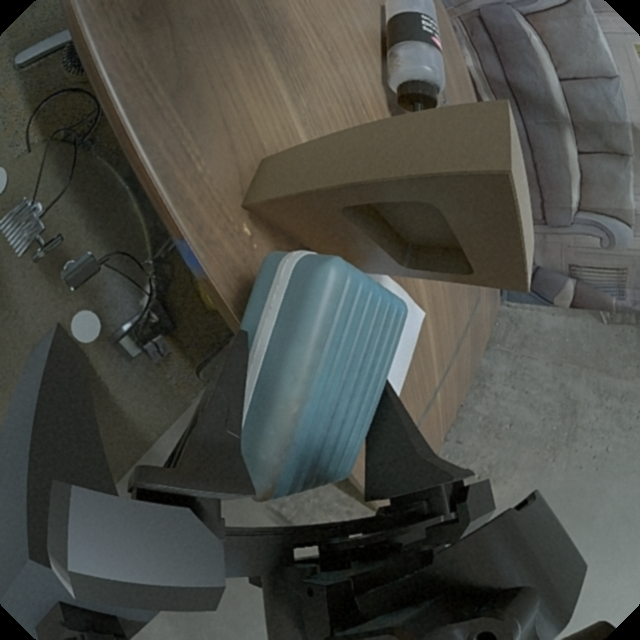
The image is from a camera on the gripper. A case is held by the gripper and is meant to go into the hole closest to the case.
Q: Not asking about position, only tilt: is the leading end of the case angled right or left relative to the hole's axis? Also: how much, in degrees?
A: Right, 1.3°

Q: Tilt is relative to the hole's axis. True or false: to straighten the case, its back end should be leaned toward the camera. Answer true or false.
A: true
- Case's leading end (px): [345, 273]
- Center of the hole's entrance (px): [415, 243]
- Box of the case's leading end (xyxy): [276, 246, 404, 297]
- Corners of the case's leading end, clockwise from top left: [276, 246], [336, 250], [404, 297], [351, 287]
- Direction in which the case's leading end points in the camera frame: [0.31, -0.95, 0.03]
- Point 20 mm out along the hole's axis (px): [406, 279]
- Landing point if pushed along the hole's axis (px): [358, 229]
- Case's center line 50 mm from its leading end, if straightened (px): [316, 369]
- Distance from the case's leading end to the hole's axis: 30.3 mm
